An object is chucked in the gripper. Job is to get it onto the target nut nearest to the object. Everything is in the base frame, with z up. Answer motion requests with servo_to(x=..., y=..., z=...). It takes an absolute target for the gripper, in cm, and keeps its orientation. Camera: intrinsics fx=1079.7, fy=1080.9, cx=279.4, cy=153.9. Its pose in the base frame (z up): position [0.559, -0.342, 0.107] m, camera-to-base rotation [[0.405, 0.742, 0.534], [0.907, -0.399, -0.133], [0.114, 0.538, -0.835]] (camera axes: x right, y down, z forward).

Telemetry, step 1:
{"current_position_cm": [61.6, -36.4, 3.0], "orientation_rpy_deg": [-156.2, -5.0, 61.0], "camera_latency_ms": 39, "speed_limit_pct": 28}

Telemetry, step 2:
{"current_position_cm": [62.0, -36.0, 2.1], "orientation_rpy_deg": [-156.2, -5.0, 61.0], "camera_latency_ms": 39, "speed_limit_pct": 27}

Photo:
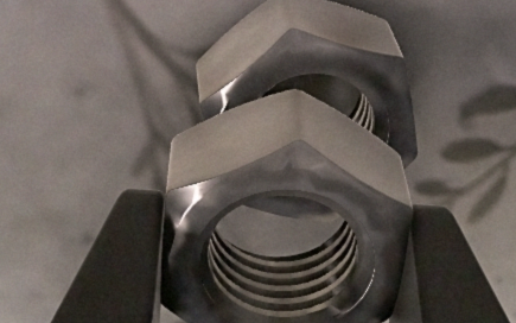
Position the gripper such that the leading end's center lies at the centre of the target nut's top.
servo_to(x=62.2, y=-35.5, z=1.1)
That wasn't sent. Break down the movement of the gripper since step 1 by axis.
[0.4, 0.4, -0.9]
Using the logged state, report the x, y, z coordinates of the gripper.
[62.0, -36.0, 2.1]
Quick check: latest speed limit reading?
27%
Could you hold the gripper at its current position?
servo_to(x=62.0, y=-36.0, z=2.1)
